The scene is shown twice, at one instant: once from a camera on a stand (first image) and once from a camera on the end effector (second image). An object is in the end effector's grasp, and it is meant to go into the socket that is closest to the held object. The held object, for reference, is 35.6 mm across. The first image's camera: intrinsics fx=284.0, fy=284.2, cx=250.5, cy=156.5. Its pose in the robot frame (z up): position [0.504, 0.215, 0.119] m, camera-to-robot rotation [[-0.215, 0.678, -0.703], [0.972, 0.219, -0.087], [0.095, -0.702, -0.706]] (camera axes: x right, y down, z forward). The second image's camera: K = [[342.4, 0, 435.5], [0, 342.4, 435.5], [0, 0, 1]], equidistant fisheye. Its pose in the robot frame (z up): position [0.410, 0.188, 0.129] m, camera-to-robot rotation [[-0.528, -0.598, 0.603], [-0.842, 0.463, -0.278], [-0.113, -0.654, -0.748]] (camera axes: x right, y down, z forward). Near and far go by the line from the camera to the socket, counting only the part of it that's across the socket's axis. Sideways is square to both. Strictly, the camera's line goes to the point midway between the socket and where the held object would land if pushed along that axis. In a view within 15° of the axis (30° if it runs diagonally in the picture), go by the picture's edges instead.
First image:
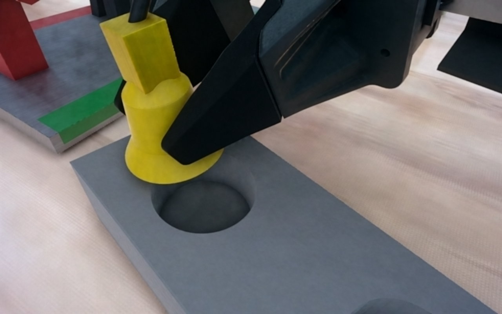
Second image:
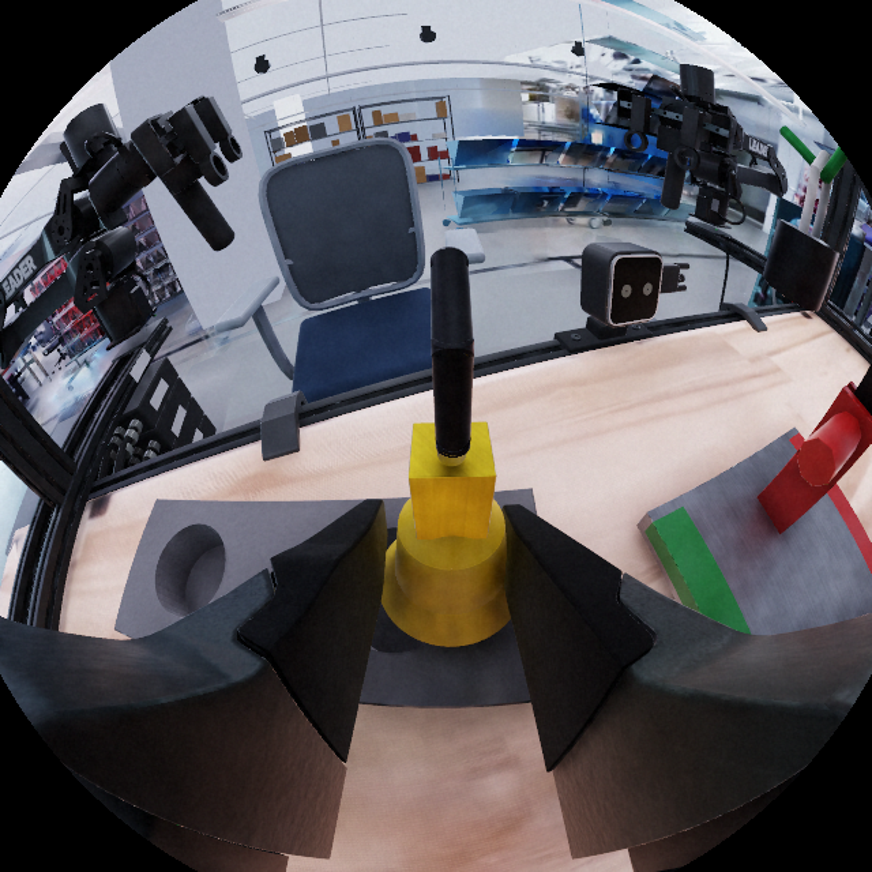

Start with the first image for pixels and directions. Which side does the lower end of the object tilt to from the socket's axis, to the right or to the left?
Right
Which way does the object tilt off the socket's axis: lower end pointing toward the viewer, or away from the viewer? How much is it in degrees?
1 deg away
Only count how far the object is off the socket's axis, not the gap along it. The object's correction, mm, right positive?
8.8 mm
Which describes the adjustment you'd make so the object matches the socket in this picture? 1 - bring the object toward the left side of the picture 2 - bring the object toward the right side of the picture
2
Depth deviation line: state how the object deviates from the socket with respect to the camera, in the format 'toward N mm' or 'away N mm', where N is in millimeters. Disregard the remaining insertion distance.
away 13.6 mm
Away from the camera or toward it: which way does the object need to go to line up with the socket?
toward
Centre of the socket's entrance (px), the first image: [205, 186]
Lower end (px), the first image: [176, 144]
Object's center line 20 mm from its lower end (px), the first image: [159, 98]
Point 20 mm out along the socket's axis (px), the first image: [203, 145]
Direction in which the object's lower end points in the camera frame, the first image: [0.06, 0.67, 0.74]
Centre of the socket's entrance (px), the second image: [393, 587]
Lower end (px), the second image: [451, 576]
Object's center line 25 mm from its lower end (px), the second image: [451, 518]
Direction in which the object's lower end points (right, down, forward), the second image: [0.03, 0.76, 0.65]
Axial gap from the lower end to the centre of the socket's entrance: 8.9 mm
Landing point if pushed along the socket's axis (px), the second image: [453, 586]
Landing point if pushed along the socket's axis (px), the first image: [178, 161]
